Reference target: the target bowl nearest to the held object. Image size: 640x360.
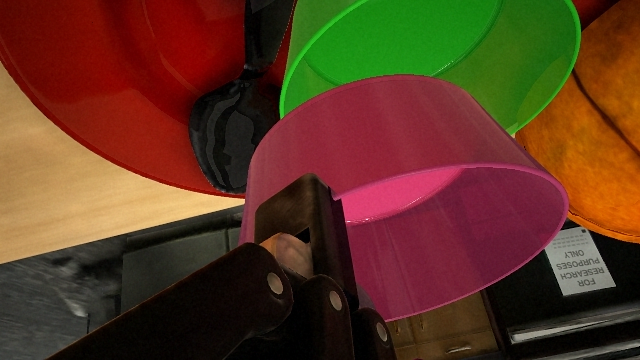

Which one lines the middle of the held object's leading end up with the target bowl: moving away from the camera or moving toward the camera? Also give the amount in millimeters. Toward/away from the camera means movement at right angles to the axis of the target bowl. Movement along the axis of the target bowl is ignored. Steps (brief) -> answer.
Leading end at [365, 158], target bowl at [426, 96]
Gap along the axis ≈ 16.1 mm
Pushed straight in, it lands at [357, 127]
Its miss has a component of 8.5 px away from the camera
Scale that way ≈ 1.43 px/mm
Offset = 8.5 / 1.43 = 5.9 mm
So: 5.9 mm toward
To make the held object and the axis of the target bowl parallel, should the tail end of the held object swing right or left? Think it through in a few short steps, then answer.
Leading end at [365, 158]
30 mm back along its center line: [386, 221]
If it were straight, that would be at [383, 224]
The difference has a component of 4.1 px right
At about 2.67 px/mm, that's 4.1 / 2.67 = 1.5 mm
Its tail end leans asin(1.5 / 30) = 3° that way, so its leading end points left
So: left
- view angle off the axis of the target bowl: 54 degrees
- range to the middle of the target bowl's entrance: 21.1 cm
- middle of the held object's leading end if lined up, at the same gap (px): [438, 127]
